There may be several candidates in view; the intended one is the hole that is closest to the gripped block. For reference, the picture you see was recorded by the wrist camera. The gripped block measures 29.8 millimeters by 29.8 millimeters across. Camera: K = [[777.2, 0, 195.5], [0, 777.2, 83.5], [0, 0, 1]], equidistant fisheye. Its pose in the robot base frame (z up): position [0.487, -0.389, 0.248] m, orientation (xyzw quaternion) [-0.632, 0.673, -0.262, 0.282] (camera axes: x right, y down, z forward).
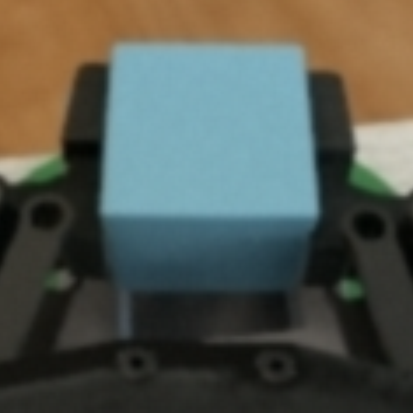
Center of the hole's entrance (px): (205, 261)
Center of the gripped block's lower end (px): (204, 213)
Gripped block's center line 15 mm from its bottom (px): (206, 172)
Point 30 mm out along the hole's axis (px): (197, 153)
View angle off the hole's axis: 32°
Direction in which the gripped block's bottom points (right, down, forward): [-0.01, 0.58, 0.81]
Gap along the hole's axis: 5.7 mm
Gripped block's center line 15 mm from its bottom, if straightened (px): (200, 159)

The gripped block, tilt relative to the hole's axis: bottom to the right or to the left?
Left

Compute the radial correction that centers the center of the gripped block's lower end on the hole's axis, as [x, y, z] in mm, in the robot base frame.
[-6.4, 0.3, 0.0]

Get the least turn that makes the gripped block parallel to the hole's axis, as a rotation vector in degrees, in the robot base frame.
[-3, 10, 0]

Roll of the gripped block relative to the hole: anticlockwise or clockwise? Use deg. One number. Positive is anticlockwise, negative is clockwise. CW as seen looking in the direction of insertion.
-4

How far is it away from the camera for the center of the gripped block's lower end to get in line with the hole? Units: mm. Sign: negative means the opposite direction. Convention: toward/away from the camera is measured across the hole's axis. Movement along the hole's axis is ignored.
-6.4

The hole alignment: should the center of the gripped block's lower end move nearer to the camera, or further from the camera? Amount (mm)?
6.4 mm nearer

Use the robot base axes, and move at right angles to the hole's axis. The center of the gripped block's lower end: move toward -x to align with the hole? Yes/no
Yes

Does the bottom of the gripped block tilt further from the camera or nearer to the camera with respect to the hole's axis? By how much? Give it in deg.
10° further
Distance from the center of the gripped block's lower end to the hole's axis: 6.4 mm
